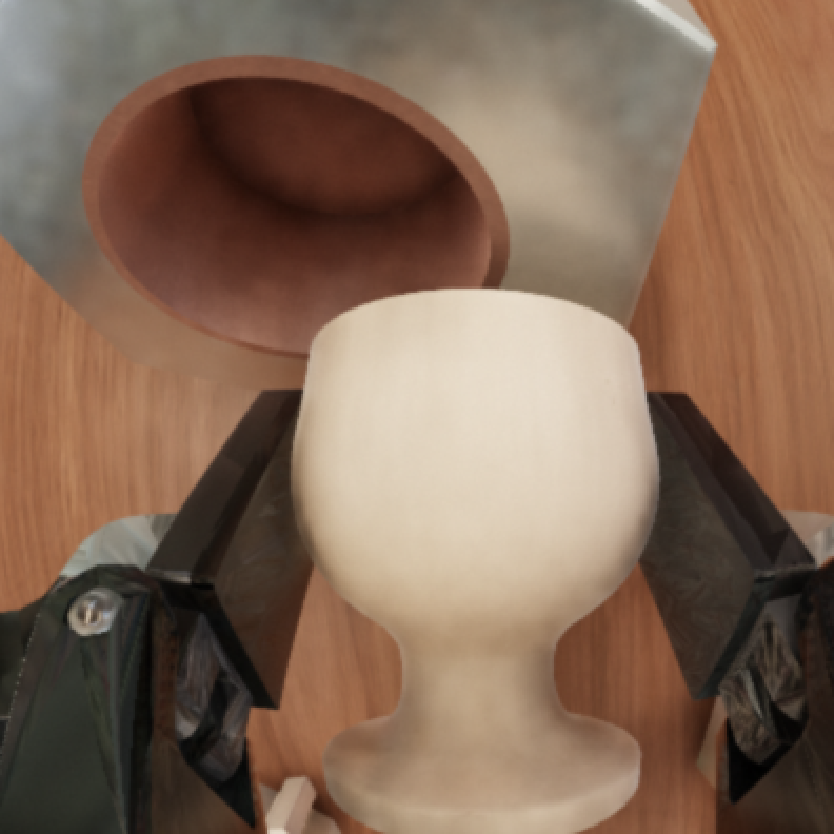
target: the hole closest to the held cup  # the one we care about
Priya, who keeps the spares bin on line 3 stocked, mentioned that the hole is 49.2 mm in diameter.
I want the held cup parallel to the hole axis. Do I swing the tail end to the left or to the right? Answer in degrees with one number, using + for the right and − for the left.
-1

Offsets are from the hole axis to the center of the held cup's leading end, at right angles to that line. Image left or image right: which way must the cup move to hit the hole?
Image left

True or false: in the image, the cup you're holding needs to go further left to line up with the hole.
True

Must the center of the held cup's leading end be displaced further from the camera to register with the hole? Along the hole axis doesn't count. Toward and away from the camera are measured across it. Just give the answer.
no

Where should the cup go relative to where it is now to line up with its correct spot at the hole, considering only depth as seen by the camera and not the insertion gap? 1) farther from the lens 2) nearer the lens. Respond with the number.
2

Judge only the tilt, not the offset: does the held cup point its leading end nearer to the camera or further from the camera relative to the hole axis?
nearer

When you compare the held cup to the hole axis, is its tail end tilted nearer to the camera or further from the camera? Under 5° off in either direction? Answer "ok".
further
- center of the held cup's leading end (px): x=474, y=367
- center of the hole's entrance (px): x=283, y=254
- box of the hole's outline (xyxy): [99, 76, 489, 354]
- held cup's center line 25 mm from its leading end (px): x=475, y=546
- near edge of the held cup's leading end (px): x=520, y=288
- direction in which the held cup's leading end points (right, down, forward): [-0.03, -0.93, 0.36]
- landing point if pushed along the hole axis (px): x=475, y=340
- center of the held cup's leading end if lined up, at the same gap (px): x=275, y=284
